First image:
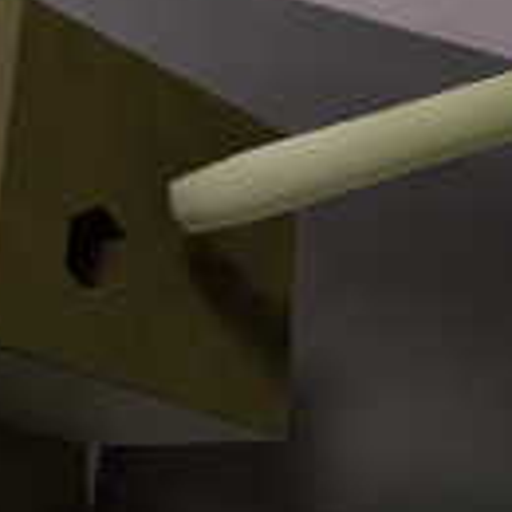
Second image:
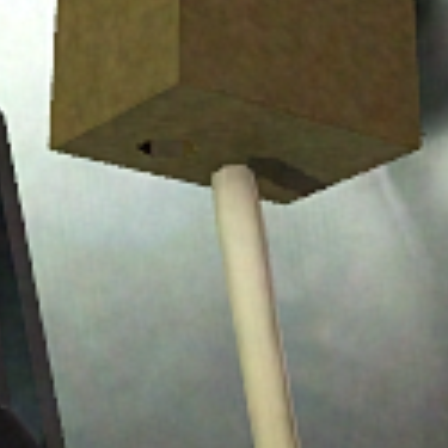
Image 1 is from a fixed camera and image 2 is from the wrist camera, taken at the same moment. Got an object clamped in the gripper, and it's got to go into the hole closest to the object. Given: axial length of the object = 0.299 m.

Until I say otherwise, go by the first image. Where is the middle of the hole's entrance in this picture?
(97, 251)

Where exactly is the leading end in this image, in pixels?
(176, 208)

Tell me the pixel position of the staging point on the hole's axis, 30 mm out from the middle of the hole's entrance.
(383, 213)

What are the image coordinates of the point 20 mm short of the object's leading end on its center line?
(364, 150)

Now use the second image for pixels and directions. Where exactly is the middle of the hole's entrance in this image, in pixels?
(168, 148)

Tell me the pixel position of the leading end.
(230, 165)

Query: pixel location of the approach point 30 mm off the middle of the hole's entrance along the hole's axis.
(164, 350)

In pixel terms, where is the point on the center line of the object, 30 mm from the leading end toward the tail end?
(263, 360)

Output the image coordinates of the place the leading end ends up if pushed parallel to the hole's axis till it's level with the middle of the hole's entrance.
(230, 146)

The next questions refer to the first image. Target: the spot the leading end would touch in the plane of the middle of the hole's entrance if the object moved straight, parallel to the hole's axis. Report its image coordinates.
(151, 212)

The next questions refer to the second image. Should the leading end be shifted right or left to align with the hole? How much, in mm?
Left, 9 mm

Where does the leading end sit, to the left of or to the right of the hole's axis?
Right

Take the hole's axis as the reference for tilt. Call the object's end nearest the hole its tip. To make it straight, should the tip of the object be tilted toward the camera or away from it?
The tip should be tilted 5° toward the camera.

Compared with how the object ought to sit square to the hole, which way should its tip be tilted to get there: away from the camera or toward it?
Toward it

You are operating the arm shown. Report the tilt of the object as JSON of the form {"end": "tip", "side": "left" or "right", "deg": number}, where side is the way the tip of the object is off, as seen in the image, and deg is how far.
{"end": "tip", "side": "left", "deg": 8}

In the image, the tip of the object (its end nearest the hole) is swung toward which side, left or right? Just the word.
left
